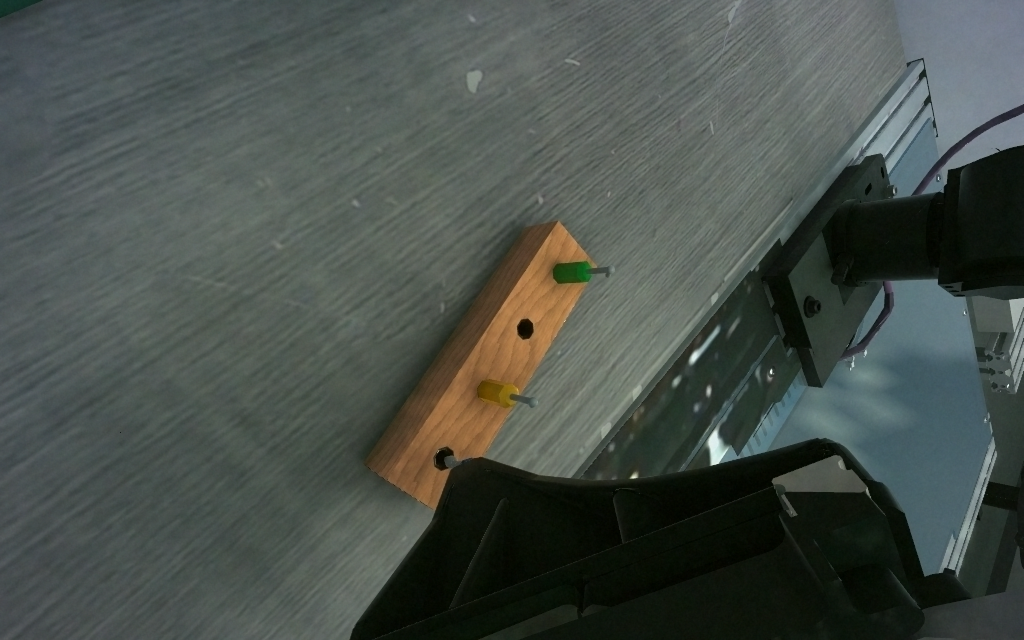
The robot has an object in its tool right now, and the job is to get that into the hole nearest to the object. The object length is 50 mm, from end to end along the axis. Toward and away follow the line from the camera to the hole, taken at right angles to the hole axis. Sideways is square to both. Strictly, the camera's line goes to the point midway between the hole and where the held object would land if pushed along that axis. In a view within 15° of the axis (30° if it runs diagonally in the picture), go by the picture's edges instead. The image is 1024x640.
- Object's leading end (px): [445, 458]
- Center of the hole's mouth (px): [443, 458]
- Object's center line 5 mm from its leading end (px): [451, 462]
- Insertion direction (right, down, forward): [-0.58, -0.02, 0.81]
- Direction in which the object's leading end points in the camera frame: [-0.57, -0.03, 0.82]
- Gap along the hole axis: 5 mm
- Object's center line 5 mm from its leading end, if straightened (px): [452, 462]
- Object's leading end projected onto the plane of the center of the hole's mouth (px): [439, 455]
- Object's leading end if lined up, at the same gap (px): [450, 462]
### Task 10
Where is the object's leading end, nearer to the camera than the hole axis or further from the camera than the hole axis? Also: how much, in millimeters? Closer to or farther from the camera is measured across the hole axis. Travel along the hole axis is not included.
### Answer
Nearer, 3 mm
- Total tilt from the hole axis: 1 deg
